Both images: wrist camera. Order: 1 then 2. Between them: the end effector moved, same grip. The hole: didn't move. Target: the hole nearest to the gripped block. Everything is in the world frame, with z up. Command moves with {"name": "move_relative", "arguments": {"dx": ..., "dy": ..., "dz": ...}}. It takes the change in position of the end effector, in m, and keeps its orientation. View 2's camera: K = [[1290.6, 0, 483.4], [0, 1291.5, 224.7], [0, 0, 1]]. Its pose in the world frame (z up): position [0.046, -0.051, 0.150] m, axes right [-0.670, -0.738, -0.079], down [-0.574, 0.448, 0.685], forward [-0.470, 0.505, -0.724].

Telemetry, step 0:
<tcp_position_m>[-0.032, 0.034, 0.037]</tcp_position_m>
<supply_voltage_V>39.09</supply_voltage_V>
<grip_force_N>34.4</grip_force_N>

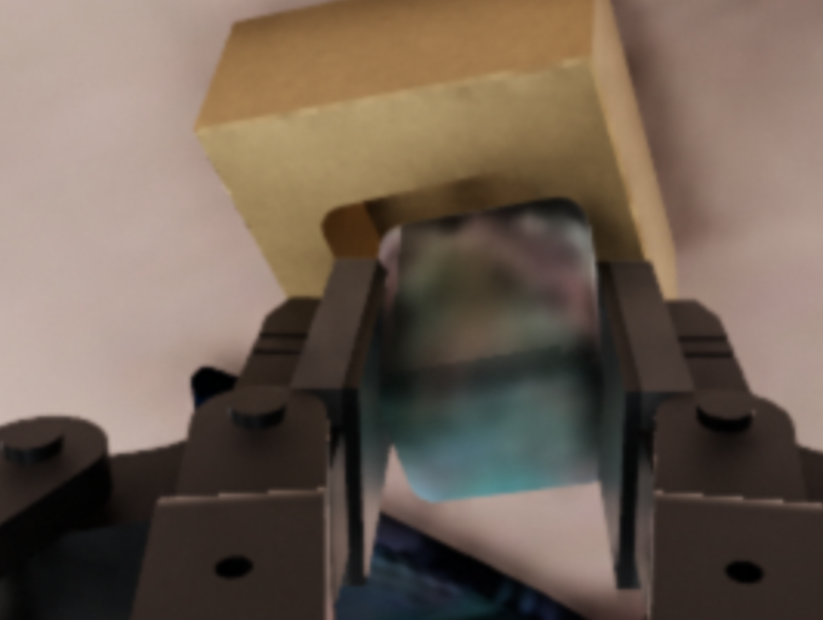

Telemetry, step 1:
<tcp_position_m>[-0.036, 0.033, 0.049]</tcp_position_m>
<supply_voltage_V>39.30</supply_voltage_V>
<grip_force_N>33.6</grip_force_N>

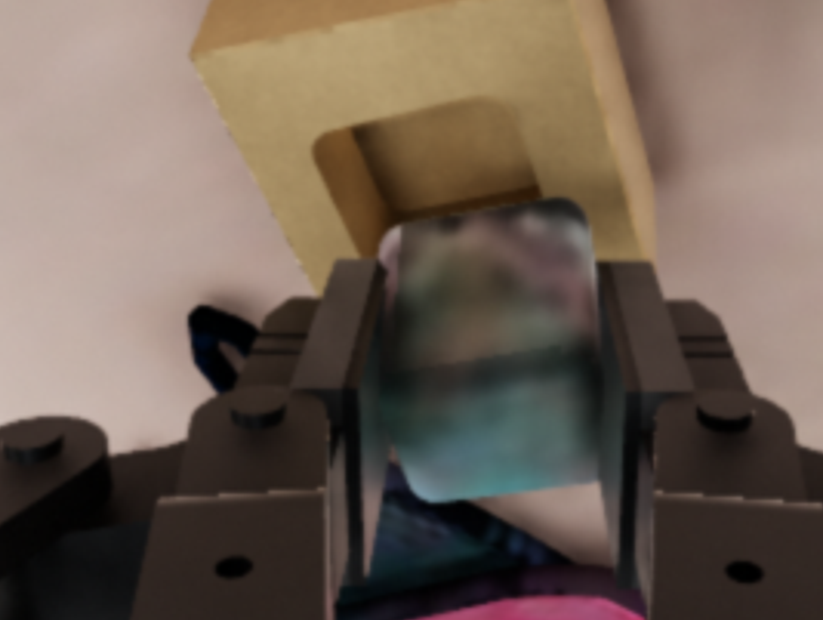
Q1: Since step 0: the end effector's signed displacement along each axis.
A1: [-0.004, -0.001, 0.012]
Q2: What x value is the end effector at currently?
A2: -0.036
